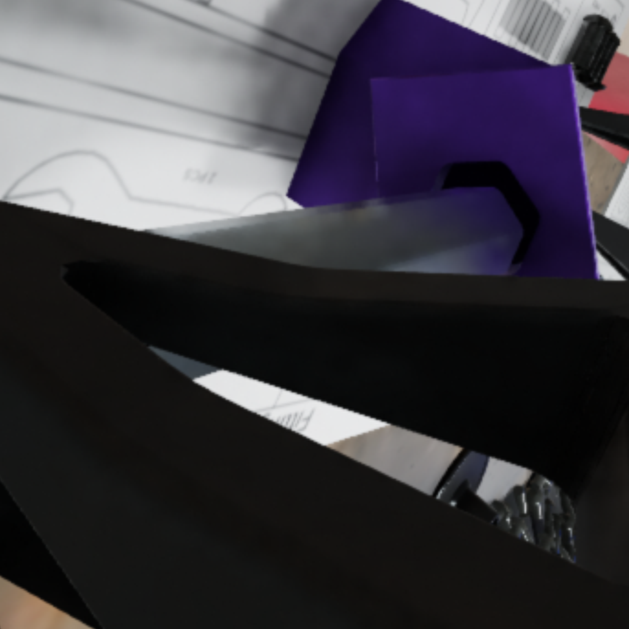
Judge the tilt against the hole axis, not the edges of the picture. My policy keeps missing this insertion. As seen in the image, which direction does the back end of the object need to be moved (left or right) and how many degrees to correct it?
Right, 18 degrees
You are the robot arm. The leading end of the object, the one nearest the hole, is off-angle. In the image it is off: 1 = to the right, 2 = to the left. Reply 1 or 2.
1
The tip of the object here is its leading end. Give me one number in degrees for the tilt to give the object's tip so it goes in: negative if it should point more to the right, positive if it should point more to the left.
+18°
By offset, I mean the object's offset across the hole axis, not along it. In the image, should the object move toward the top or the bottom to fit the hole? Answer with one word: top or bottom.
top
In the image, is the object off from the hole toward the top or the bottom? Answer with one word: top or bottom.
bottom
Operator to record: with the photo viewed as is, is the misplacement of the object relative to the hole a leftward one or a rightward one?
Rightward
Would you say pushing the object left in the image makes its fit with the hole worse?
No
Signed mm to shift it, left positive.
0.6 mm
